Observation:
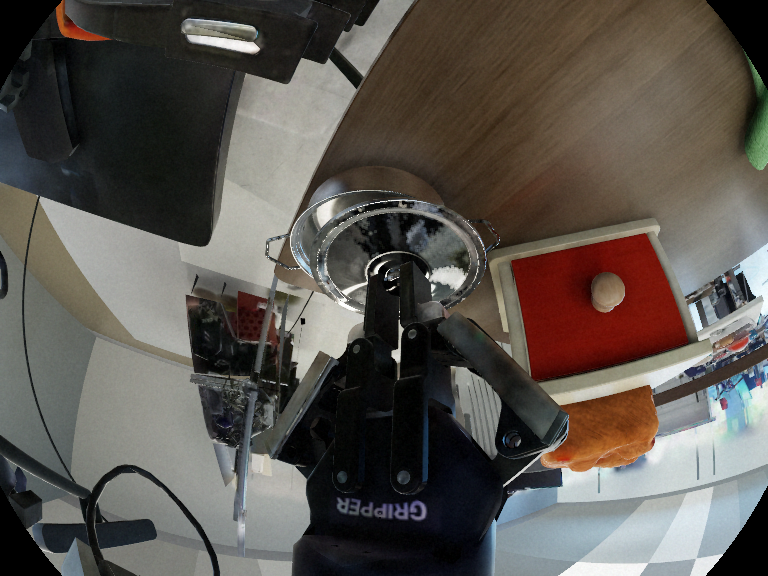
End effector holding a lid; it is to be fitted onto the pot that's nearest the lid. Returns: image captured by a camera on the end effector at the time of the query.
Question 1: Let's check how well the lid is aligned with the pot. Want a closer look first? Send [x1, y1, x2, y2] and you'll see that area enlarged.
[200, 40, 560, 400]
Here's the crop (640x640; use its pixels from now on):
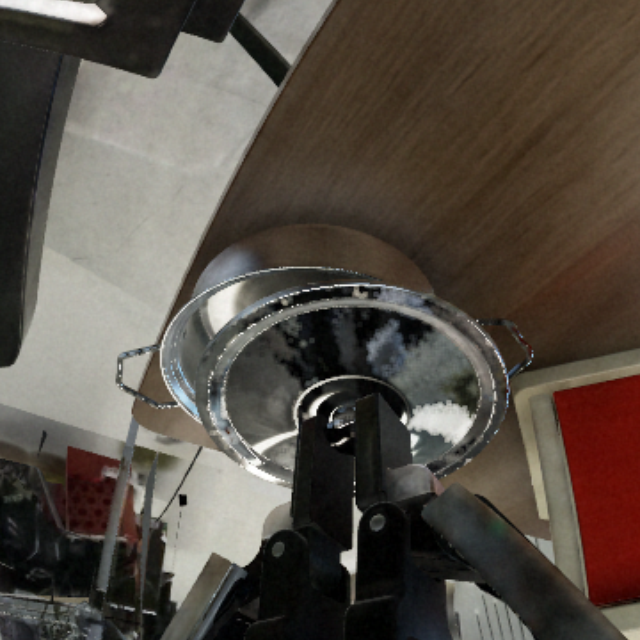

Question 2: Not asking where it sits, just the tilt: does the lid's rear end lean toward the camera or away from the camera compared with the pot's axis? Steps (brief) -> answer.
Leading end at [351, 407]
10 mm back along its center line: [351, 432]
If it were straight, that would be at [351, 435]
The difference has a component of 2.2 px toward the camera
At about 1.74 px/mm, that's 2.2 / 1.74 = 1.3 mm
Its rear end leans asin(1.3 / 10) = 7° that way, so its leading end points away from the camera
Answer: toward
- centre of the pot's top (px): [310, 383]
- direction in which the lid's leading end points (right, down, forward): [0.03, -0.79, 0.61]
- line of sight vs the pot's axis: 53°
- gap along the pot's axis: 9.9 mm
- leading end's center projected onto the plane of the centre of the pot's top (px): [352, 382]
